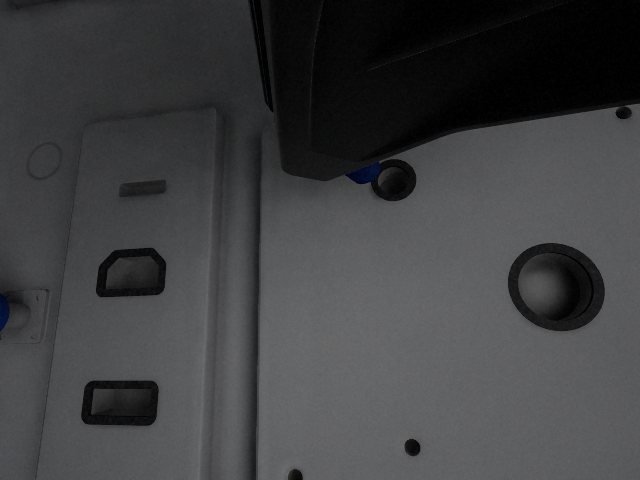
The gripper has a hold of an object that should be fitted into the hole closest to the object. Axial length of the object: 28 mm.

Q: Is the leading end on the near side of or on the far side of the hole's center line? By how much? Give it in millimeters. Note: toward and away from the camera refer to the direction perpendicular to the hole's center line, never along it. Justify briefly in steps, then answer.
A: Leading end at (364, 169), hole at (393, 179)
Gap along the axis ≈ 12.9 mm
Pushed straight in, it lands at (367, 187)
Its miss has a component of 5.1 px to the near side
Scale that way ≈ 3.28 px/mm
Offset = 5.1 / 3.28 = 1.6 mm
=> 1.6 mm to the near side

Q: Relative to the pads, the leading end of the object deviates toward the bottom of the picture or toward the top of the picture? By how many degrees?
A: Can't tell exactly from this view: somewhere between 44 degrees up and 11 degrees down. I'd look again from closer, or from another side.

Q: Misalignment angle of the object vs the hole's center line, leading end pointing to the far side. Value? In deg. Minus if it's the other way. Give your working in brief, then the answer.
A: Leading end at (364, 169)
10 mm back along its center line: (350, 156)
If it were straight, that would be at (361, 151)
The difference has a component of 3.0 px to the near side
At about 3.99 px/mm, that's 3.0 / 3.99 = 0.8 mm
Its rear end leans asin(0.8 / 10) = 5° that way, so its leading end points to the far side
=> 5
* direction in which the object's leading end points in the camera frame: [0.45, 0.12, 0.89]
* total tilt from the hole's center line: 17 degrees
